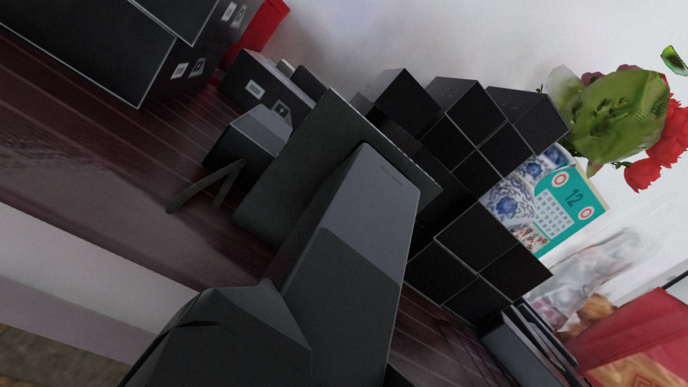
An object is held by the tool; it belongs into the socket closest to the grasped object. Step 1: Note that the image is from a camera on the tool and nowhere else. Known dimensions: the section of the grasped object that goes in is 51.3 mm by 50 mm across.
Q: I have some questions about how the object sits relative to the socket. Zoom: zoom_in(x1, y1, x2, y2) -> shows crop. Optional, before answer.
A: zoom_in(280, 77, 590, 387)
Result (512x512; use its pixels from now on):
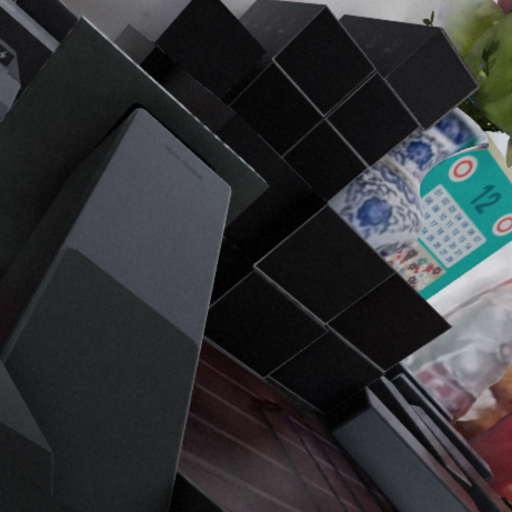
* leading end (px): (149, 177)
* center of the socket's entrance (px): (140, 177)
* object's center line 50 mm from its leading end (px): (111, 264)
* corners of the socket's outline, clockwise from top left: (136, 99), (218, 171), (145, 243), (62, 183)
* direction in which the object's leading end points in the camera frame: [0.33, -0.63, 0.70]
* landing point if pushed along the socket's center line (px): (144, 164)
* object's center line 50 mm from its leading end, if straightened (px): (170, 238)

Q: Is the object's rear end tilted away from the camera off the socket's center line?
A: yes

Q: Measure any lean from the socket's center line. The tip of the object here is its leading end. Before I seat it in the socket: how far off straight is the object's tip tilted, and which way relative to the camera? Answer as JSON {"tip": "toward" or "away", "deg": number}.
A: {"tip": "toward", "deg": 9}

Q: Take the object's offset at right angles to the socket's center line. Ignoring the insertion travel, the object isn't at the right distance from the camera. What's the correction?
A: Move it farther from the camera.

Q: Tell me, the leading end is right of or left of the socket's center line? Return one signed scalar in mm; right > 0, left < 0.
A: 4

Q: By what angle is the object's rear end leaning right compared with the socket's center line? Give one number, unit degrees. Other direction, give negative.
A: -26

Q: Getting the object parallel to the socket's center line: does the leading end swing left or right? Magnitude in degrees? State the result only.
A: left, 26°
